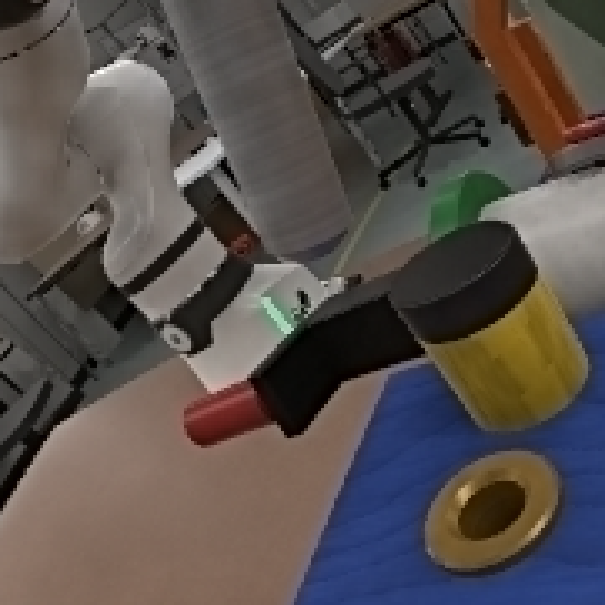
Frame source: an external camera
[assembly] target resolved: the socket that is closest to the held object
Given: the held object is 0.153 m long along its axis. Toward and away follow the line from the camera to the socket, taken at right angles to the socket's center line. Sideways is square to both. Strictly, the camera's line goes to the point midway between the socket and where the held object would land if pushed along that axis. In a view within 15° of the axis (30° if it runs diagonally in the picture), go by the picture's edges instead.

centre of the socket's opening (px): (487, 504)
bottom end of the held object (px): (315, 250)
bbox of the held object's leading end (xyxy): [275, 231, 356, 271]
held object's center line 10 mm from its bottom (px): (276, 147)
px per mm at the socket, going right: 9.0
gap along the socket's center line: 34 mm
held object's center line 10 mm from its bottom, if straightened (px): (246, 163)
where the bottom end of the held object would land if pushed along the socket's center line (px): (498, 495)
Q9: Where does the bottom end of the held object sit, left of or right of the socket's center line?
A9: right
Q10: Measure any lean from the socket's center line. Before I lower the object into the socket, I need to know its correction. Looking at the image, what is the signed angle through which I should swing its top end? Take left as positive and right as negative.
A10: 15°
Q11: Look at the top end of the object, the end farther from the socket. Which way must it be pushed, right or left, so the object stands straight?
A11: Left
